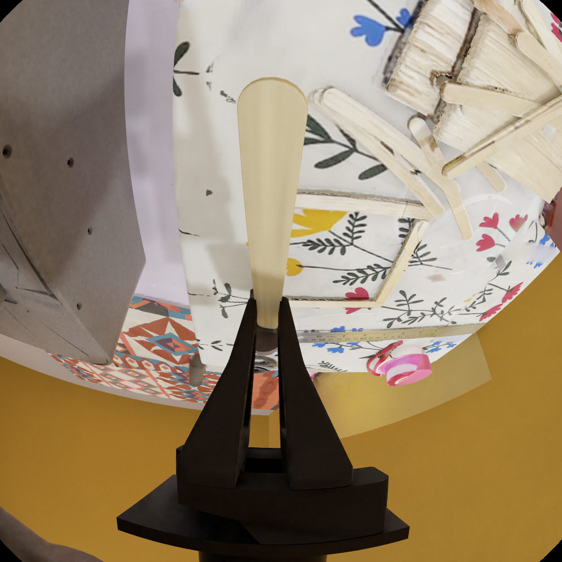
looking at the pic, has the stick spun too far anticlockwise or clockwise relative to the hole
clockwise
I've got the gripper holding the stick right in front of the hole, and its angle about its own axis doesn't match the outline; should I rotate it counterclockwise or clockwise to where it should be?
Rotate it 7.6° counterclockwise.
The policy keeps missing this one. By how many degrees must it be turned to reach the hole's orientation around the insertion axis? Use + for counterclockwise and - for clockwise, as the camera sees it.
7.6°
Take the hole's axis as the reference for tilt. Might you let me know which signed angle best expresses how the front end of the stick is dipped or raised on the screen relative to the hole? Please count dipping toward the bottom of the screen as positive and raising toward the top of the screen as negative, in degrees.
+6.7°
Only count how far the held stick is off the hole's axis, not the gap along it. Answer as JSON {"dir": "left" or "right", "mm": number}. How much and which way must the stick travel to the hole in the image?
{"dir": "left", "mm": 2.5}
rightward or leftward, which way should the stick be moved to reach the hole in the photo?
leftward
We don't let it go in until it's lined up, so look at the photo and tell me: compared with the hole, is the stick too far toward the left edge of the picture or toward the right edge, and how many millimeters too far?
Toward the right edge, 2.5 mm
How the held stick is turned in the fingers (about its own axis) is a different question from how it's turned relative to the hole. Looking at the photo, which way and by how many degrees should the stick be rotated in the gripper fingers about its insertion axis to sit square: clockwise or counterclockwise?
counterclockwise, 8.4°
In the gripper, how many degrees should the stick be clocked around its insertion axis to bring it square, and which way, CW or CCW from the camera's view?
8.4° CCW
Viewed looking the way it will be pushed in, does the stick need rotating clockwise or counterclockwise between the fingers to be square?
counterclockwise
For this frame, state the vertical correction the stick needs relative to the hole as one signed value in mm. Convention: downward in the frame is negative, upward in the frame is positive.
-1.6 mm
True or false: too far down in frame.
False
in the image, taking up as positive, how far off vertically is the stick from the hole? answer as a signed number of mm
+1.6 mm
